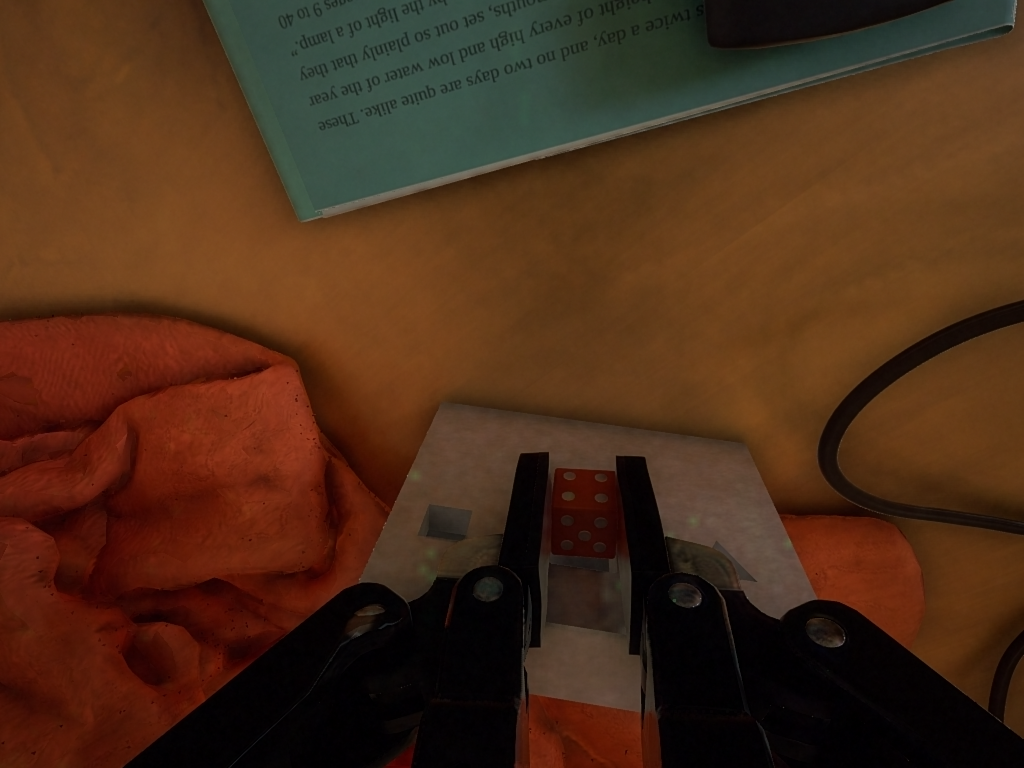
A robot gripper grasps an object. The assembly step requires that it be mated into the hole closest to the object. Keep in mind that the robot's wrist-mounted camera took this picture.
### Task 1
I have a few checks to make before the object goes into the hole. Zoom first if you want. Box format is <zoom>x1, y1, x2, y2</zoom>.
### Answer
<zoom>510, 460, 650, 600</zoom>
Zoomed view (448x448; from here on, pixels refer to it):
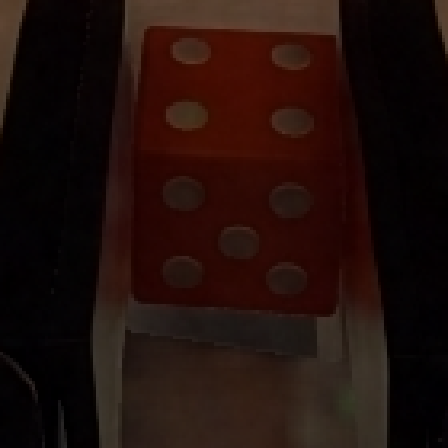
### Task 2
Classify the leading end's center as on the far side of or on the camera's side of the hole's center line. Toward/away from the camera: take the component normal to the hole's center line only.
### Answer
Camera's side
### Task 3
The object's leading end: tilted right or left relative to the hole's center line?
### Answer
Right
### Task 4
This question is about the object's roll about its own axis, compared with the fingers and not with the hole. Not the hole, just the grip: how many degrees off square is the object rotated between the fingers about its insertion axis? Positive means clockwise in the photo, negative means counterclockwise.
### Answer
2°
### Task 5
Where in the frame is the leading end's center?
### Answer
[235, 242]
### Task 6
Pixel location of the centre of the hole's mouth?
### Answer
[232, 266]
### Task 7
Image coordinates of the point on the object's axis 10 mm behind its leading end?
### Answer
[238, 138]
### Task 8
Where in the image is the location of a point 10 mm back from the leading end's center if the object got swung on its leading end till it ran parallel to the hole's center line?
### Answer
[256, 139]
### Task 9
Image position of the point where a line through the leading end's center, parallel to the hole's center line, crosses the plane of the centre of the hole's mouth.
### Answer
[227, 281]
